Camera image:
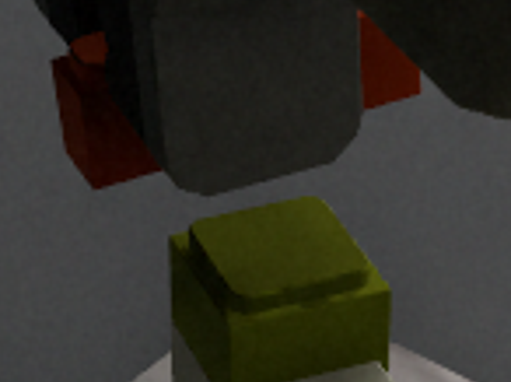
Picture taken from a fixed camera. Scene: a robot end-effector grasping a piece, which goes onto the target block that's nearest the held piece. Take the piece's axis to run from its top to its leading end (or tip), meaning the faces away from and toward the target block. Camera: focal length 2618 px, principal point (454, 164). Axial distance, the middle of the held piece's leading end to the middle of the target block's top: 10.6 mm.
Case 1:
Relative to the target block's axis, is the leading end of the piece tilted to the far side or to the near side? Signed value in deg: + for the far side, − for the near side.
-1
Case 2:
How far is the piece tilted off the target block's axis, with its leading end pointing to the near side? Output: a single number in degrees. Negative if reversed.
1
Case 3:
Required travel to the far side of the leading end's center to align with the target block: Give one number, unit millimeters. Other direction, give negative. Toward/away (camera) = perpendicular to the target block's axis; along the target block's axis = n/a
-3.7
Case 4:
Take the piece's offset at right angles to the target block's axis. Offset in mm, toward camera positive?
-3.7 mm
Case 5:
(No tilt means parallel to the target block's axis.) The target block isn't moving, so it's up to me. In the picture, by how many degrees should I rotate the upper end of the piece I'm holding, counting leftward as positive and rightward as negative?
-6°
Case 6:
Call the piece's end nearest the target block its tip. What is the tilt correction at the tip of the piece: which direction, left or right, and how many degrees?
Left, 6°
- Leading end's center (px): (245, 123)
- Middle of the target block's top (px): (278, 244)
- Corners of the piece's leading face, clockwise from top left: (64, 152), (386, 59), (422, 94), (93, 191)
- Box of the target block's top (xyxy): [180, 190, 378, 301]
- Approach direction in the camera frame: [-0.04, 0.85, 0.53]
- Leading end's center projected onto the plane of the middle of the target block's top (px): (246, 221)
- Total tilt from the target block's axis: 6°
